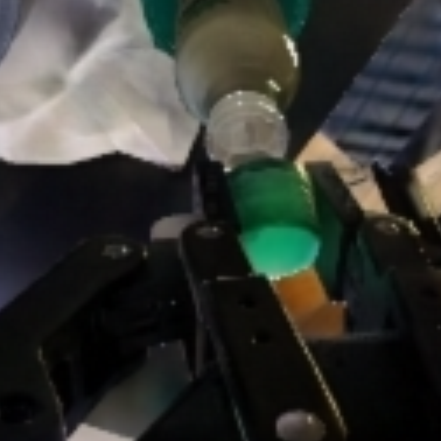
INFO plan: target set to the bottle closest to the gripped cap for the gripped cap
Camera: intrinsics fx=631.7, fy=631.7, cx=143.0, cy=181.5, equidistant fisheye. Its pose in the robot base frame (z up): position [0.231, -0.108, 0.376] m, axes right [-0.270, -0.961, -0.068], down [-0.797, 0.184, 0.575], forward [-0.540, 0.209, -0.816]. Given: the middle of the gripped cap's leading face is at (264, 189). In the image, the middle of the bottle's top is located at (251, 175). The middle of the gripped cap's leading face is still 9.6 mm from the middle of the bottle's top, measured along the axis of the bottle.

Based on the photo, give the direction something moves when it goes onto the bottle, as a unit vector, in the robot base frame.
[0.00, 0.00, -1.00]
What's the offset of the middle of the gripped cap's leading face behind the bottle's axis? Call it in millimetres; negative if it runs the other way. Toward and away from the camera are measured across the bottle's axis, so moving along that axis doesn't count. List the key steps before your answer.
Leading end at (264, 189), bottle at (251, 175)
Gap along the axis ≈ 9.6 mm
Pushed straight on, it lands at (260, 169)
Its miss has a component of 5.1 px toward the viewer
Scale that way ≈ 2.94 px/mm
Offset = 5.1 / 2.94 = 1.7 mm
Answer: -1.7
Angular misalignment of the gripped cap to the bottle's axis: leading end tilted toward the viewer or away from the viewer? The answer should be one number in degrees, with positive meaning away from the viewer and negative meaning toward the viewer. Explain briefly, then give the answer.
If it were straight, the gripped cap would be seen about 36° from end-on
It's seen about 51° from end-on
Its tail end leans 51 - 36 = 15° away from the viewer, so its leading end points toward the viewer
Answer: -15
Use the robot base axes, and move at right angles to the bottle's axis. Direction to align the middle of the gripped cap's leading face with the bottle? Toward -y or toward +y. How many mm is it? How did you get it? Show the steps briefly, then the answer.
Move to the right ≈ -2.8 mm, along [-0.06, -1.00, 0.00]
Move away from the viewer ≈ 1.7 mm, along [-1.00, 0.06, 0.00]
y: -2.8 × -1.0 + 1.7 × 0.06 = 2.9 mm
Answer: +y, 2.9 mm
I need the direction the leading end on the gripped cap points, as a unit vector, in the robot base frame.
[0.26, -0.01, -0.97]
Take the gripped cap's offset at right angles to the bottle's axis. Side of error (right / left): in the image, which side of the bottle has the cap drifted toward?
Right
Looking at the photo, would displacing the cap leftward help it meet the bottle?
Yes
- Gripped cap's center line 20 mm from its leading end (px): (272, 251)
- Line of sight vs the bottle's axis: 35°
